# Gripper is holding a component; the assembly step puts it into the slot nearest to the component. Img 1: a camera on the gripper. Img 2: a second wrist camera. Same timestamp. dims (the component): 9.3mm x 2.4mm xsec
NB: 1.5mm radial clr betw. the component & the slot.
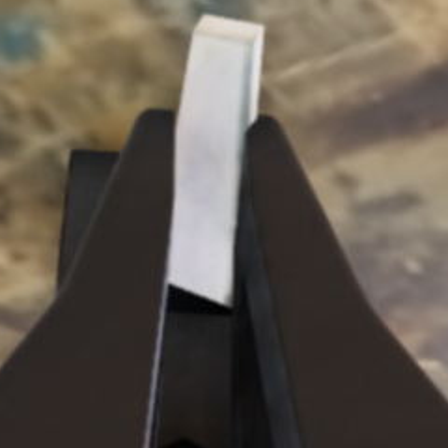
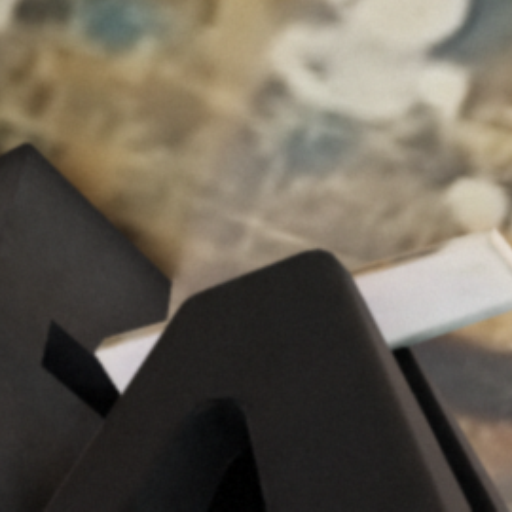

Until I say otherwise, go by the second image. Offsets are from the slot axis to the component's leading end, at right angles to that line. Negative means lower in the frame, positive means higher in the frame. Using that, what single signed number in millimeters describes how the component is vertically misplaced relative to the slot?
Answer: -2 mm
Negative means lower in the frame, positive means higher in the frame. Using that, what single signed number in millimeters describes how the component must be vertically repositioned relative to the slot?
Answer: +2 mm
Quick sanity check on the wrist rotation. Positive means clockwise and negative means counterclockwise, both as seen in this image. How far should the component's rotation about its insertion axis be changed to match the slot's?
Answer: -23°
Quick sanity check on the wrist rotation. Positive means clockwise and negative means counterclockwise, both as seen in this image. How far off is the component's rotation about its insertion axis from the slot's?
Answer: 23°
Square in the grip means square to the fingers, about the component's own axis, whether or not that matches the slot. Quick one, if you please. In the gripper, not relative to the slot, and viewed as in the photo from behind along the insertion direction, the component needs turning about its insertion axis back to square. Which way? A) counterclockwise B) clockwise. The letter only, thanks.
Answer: A
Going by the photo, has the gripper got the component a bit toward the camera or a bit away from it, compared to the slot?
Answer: A bit toward the camera, 1 mm.
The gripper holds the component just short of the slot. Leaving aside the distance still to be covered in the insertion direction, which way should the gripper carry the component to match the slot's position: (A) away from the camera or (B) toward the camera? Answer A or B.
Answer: A
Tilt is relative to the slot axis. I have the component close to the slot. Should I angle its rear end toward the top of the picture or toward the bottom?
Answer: Top
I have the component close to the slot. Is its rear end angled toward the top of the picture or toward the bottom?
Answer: Bottom
